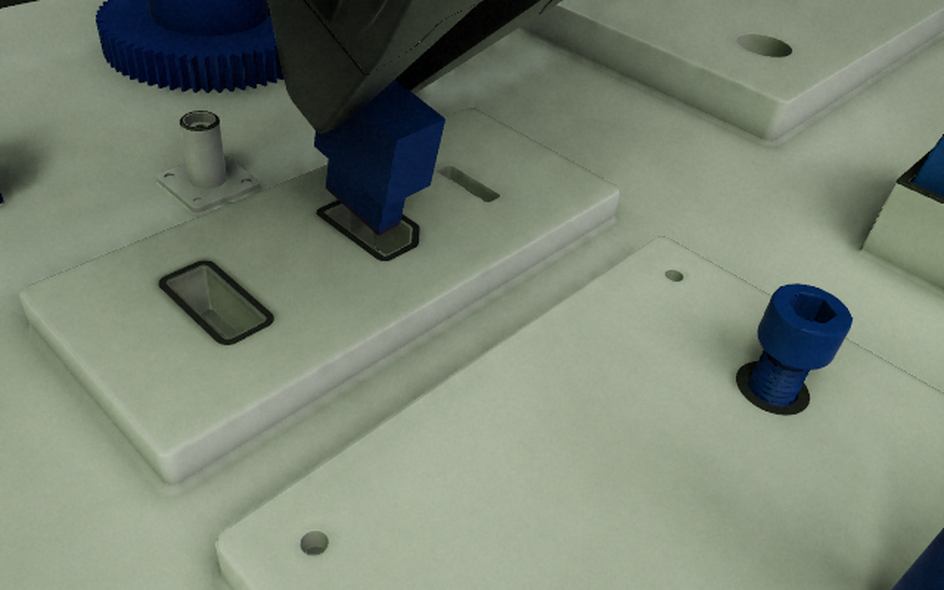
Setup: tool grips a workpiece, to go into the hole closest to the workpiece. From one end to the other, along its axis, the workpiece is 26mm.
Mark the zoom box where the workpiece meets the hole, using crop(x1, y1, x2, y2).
crop(200, 0, 500, 300)
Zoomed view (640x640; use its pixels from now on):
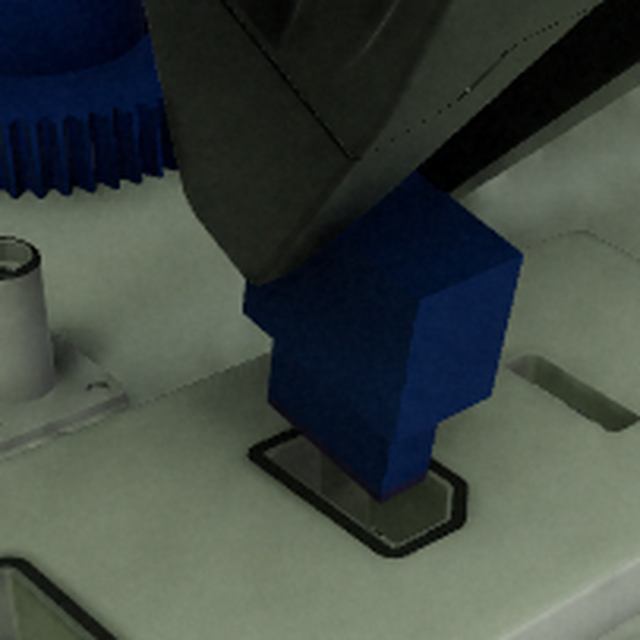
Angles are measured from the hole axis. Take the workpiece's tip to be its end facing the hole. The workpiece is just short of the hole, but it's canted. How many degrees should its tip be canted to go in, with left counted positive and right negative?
-6°
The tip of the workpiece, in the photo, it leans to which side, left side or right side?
left
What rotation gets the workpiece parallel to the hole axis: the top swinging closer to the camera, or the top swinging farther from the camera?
Farther
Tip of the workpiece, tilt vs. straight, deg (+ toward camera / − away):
-8°
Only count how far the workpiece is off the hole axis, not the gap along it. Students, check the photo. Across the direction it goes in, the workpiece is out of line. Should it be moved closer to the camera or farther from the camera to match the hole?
Closer
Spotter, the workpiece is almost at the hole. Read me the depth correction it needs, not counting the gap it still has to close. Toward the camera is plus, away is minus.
+1.3 mm
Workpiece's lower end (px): (353,436)
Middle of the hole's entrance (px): (365,478)
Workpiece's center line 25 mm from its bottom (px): (387,220)
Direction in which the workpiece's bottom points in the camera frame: [-0.21, 0.65, 0.73]
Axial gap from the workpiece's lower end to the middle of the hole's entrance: 4.0 mm
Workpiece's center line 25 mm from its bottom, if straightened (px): (355,197)
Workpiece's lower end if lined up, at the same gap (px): (366,444)
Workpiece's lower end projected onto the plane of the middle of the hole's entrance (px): (353,470)
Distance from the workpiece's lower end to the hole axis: 1.7 mm
